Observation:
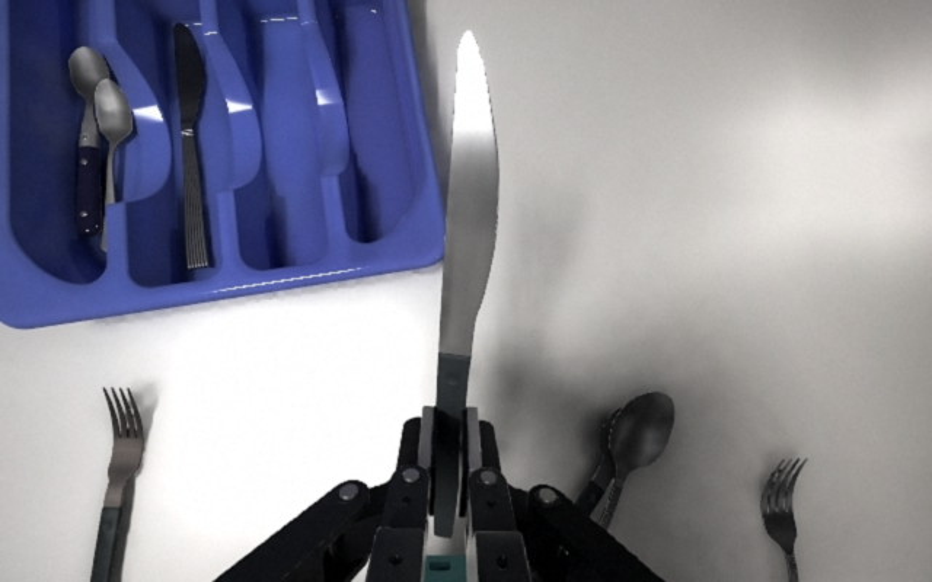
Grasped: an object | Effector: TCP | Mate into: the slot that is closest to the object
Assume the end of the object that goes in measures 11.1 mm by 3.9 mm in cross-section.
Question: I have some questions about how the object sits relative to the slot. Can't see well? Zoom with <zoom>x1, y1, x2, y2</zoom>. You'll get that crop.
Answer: <zoom>370, 432, 520, 582</zoom>
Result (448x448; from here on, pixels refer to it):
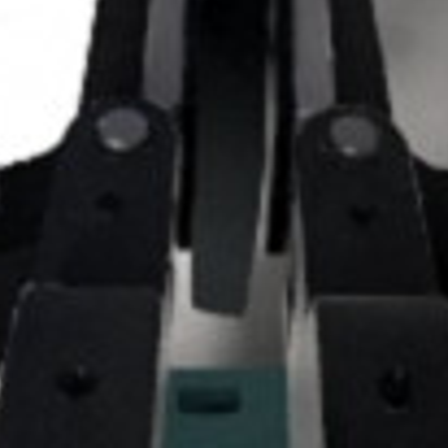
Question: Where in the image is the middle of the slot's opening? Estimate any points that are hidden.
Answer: (209,401)
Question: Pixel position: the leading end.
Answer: (218,308)
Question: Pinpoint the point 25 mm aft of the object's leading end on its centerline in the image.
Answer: (225,211)
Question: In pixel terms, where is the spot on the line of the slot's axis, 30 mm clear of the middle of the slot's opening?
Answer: (214,303)
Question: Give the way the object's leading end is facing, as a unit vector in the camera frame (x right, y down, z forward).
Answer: [-0.07, 0.91, 0.40]
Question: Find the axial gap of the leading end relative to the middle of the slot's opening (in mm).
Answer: 29.6
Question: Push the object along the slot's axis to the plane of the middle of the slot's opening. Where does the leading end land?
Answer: (212,406)
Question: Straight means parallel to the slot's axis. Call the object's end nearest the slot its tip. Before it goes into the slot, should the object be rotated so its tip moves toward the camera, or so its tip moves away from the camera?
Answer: It should be rotated so its tip moves away from the camera.
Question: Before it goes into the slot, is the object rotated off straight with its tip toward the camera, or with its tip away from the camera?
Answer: It's rotated with its tip toward the camera.
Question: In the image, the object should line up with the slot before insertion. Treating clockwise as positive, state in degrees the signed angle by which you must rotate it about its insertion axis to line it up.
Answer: -10.0°
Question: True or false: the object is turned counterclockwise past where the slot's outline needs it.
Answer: False
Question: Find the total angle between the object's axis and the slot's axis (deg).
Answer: 1.8
